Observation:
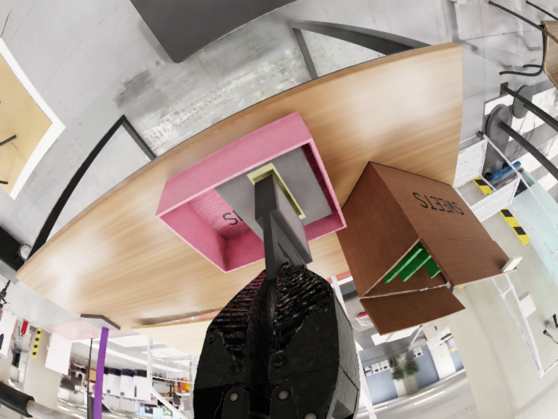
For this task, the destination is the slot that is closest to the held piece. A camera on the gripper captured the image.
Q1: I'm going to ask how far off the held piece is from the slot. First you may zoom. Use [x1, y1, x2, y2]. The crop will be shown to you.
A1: [200, 110, 400, 310]
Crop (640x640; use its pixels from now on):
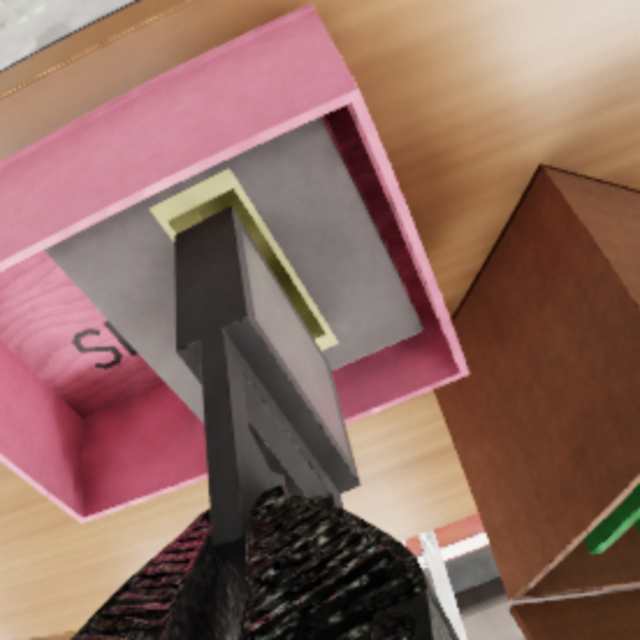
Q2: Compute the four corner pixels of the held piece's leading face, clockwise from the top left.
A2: (173, 235), (231, 205), (329, 363), (278, 386)
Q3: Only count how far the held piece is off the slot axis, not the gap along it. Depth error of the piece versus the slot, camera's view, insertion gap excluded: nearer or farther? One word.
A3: farther
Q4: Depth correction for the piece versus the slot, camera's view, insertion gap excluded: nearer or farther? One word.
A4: nearer
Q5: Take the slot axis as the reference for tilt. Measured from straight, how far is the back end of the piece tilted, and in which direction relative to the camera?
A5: 9°, toward the camera
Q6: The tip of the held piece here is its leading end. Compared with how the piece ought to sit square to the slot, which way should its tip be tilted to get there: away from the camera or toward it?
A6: Toward it
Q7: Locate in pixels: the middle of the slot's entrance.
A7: (253, 282)
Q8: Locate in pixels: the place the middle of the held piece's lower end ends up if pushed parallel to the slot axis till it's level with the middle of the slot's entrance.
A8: (254, 290)
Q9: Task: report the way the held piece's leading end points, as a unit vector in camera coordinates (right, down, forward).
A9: [-0.09, -0.58, 0.81]
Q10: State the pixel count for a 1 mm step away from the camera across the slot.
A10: 2.5
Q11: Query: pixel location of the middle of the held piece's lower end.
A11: (256, 303)
